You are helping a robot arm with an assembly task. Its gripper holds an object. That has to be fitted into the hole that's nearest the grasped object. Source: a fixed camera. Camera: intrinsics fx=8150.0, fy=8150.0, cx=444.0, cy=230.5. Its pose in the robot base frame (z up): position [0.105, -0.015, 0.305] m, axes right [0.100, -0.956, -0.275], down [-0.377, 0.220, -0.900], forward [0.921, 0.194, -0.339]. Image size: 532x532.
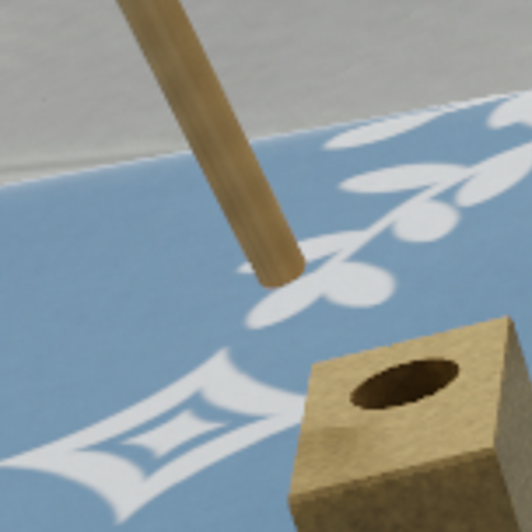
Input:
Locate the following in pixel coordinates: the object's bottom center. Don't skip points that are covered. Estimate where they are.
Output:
(285, 277)
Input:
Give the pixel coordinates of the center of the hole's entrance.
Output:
(405, 383)
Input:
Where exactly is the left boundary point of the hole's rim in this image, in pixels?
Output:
(350, 400)
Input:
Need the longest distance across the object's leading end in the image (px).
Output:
53 px
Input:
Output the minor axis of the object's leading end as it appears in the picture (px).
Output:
19 px
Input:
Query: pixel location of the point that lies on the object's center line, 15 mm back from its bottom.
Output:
(207, 119)
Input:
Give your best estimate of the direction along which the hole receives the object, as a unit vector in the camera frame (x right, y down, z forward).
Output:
[0.28, 0.90, 0.34]
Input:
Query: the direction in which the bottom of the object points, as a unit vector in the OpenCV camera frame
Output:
[0.41, 0.83, 0.37]
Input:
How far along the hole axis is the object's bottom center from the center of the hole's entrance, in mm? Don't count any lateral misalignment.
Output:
13 mm
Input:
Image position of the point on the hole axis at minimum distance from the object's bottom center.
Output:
(360, 241)
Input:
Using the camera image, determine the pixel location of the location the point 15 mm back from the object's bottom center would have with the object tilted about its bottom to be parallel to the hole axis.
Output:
(232, 107)
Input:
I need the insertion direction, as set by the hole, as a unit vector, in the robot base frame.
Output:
[0.00, 0.00, -1.00]
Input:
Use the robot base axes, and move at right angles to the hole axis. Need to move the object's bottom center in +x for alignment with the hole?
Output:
Yes
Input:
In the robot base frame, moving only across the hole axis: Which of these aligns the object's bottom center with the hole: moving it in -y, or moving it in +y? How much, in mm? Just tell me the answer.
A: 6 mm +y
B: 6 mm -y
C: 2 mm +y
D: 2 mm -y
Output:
B
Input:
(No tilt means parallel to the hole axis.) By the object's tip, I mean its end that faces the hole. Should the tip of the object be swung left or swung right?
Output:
It should be swung left.
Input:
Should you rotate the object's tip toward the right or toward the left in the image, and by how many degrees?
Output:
Toward the left, 8.3°
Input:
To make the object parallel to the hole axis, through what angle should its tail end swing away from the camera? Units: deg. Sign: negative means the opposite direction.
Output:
+2.2
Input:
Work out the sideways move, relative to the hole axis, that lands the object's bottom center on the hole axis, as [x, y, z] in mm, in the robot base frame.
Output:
[4.4, -5.8, 0.0]
